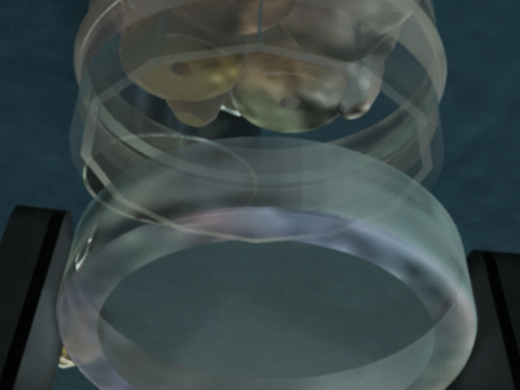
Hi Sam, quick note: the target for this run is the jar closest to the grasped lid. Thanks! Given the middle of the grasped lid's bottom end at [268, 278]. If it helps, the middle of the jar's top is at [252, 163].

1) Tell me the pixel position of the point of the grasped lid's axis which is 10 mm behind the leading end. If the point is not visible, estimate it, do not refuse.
[265, 339]
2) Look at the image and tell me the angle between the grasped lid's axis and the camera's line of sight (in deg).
54
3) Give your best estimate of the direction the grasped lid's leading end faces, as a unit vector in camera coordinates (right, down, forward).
[0.02, -0.66, 0.75]
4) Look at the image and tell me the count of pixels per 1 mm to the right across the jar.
7.1
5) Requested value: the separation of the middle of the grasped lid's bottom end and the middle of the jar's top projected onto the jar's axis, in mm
12
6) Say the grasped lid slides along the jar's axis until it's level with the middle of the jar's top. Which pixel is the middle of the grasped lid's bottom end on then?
[269, 205]
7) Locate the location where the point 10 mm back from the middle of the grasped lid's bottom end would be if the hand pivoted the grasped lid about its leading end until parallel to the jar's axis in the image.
[266, 346]
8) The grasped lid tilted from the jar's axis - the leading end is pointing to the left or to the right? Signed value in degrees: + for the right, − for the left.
1
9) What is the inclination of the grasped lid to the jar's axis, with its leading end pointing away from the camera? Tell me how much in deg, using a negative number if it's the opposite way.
12
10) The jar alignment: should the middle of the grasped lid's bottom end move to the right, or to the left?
Left
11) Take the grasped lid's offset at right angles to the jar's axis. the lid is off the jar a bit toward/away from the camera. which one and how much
away, 12 mm
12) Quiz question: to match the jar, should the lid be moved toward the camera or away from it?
Toward it
